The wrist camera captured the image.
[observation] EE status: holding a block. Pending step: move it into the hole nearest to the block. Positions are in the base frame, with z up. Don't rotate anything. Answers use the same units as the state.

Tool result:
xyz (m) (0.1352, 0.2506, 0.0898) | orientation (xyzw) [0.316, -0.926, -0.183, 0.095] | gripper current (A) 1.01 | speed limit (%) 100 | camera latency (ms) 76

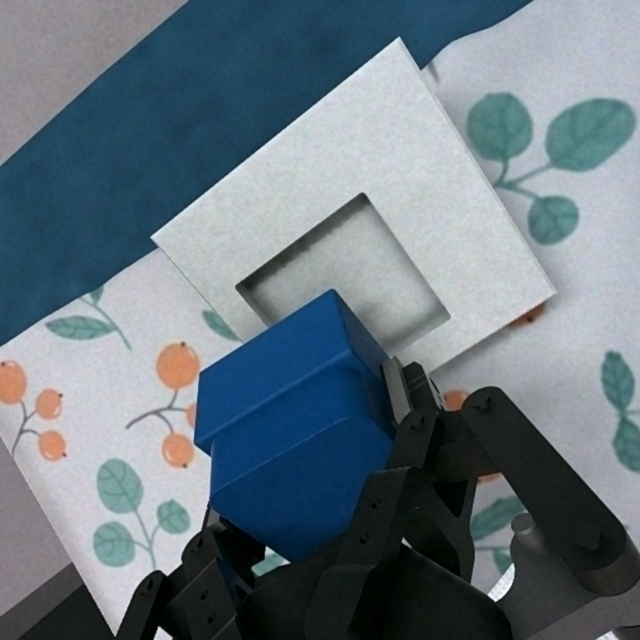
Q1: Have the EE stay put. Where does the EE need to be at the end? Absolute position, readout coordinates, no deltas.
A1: (0.1352, 0.2506, 0.0898)
